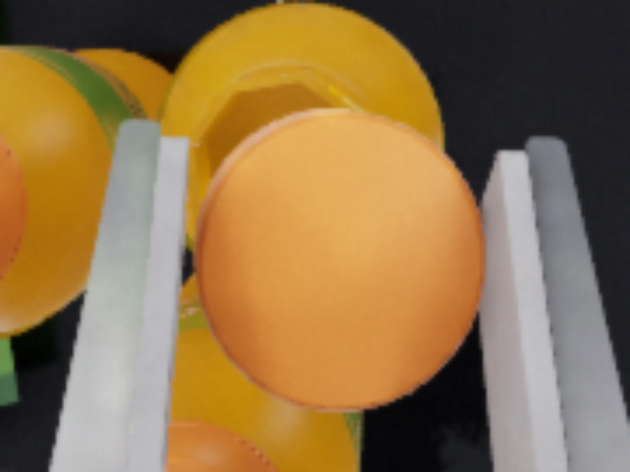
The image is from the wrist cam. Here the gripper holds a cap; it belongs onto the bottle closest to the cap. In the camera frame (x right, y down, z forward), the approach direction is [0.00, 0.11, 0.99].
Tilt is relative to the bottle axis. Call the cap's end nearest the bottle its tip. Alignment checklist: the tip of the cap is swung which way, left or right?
left
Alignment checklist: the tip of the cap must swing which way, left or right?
right
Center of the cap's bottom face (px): (328, 243)
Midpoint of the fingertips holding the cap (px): (337, 185)
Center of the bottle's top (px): (279, 168)
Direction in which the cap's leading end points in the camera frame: [-0.14, 0.15, 0.98]
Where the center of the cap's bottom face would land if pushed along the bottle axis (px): (334, 223)
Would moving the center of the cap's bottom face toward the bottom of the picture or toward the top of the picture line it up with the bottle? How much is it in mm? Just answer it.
7 mm up
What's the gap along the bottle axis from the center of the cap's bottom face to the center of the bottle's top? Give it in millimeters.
Can't tell exactly when looking along the axis: roughly 13 to 33 mm. A side view would help.
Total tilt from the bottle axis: 8°
